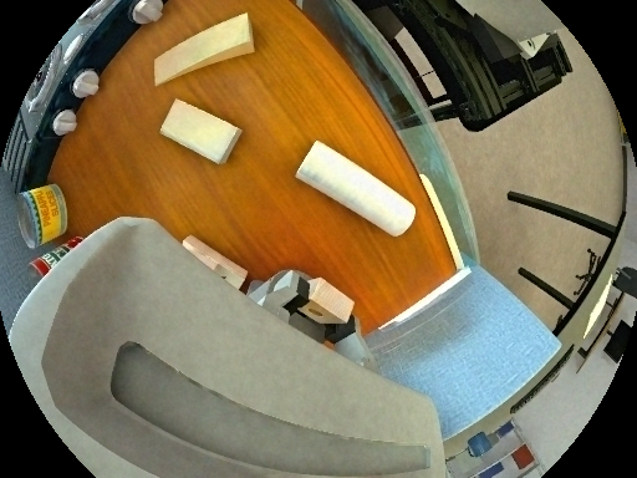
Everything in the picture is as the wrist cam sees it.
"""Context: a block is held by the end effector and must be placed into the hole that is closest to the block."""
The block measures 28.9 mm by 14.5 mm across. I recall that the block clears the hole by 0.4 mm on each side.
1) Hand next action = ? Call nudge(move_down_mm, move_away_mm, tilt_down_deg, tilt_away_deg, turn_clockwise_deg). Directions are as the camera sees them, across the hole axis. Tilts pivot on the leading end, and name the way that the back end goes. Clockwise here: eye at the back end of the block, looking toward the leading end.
nudge(0.4, 2.1, -12, 17, 1)

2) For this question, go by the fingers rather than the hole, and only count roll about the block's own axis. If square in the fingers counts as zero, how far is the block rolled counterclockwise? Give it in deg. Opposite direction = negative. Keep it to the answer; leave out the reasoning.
+1

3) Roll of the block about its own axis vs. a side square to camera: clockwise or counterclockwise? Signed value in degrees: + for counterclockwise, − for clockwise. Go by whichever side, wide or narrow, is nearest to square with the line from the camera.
-36

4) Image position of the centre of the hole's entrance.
(303, 306)

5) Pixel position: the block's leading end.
(307, 304)

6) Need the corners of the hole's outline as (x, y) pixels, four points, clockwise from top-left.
(289, 287), (320, 309), (317, 326), (283, 304)

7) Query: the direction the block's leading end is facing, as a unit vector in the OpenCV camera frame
[-0.56, 0.29, 0.78]

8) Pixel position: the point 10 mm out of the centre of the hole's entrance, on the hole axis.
(312, 301)

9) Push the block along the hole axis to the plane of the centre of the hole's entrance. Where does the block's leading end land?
(301, 307)
